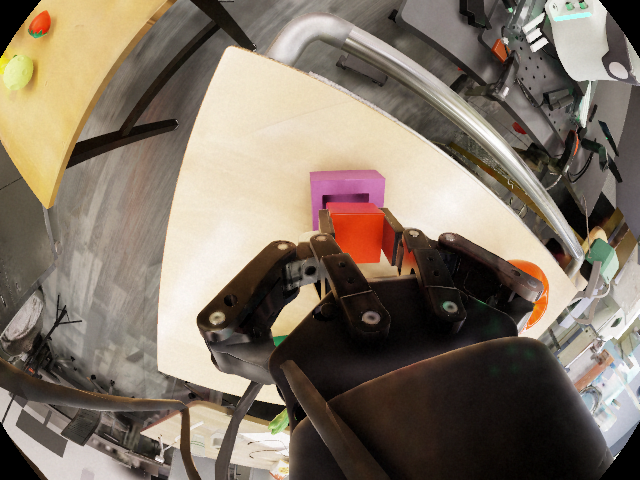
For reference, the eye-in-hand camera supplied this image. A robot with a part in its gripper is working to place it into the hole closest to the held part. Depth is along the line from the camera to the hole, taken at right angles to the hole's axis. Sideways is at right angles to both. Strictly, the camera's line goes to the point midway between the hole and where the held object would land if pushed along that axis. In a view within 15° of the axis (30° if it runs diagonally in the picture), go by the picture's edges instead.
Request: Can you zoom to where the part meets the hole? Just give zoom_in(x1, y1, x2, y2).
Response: zoom_in(280, 170, 380, 270)
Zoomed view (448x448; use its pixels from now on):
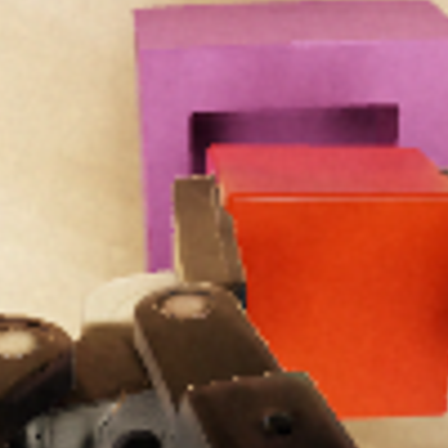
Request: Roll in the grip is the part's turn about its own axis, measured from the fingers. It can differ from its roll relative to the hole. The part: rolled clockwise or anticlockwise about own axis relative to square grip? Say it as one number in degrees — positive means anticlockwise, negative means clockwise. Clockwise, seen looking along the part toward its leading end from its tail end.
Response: -2
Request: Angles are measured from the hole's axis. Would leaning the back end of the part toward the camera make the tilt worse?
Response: Yes
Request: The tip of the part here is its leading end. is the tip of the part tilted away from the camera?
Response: yes
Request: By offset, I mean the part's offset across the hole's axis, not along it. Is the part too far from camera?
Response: Yes
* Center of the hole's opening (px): (294, 205)
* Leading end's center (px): (310, 248)
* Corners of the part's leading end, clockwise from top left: (206, 144), (420, 146), (403, 343), (202, 347)
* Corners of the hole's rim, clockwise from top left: (188, 112), (399, 103), (389, 289), (193, 302)
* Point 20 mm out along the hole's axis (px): (317, 261)
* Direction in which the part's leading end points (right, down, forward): [-0.07, -0.38, 0.92]
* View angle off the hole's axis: 27°
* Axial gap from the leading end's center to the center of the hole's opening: 1.10 cm
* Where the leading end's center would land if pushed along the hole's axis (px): (297, 217)
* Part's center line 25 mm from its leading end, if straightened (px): (342, 330)
